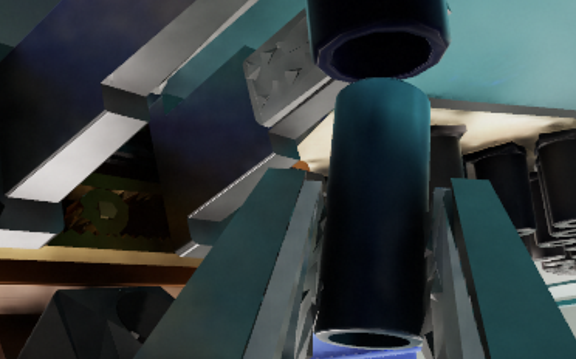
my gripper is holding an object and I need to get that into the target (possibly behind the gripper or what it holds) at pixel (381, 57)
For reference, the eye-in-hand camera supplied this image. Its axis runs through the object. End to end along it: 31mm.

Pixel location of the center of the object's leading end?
[383, 102]
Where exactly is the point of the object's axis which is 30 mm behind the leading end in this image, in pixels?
[369, 331]
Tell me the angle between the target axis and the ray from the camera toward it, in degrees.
64°
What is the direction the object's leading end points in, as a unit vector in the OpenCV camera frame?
[0.06, -0.91, 0.41]
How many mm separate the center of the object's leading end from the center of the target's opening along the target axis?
7 mm
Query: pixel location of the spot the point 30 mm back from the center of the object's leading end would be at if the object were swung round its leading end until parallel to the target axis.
[408, 335]
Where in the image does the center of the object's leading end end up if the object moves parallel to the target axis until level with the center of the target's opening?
[377, 54]
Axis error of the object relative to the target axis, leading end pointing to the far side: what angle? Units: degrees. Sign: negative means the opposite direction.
11
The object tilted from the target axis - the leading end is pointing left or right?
right
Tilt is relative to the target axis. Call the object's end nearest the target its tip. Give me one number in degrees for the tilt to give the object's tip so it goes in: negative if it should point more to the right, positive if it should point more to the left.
+8°
